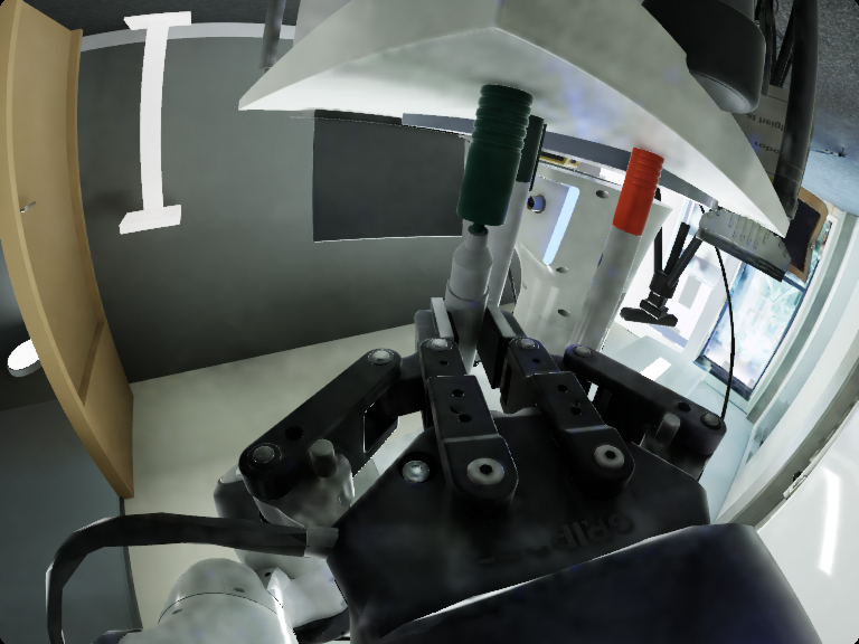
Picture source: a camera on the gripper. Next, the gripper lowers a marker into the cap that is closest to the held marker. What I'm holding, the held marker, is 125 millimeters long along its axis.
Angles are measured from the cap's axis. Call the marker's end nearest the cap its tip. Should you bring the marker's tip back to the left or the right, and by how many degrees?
The right, 2°
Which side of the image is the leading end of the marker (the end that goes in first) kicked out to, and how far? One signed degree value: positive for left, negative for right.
2°
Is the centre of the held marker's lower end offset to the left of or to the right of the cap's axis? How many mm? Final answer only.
0 mm
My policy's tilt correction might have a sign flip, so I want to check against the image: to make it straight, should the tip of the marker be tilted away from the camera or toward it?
The tip should be tilted away from the camera.
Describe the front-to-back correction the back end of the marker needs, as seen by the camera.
Leaning toward the camera
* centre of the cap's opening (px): (480, 218)
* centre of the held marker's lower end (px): (479, 219)
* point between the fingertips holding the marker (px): (459, 319)
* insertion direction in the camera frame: [0.15, -0.85, -0.50]
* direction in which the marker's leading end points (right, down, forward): [0.04, -0.64, -0.77]
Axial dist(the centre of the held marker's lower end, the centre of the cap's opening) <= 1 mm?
yes
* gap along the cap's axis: 1 mm
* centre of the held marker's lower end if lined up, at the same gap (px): (479, 219)
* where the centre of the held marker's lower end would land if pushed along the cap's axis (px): (480, 218)
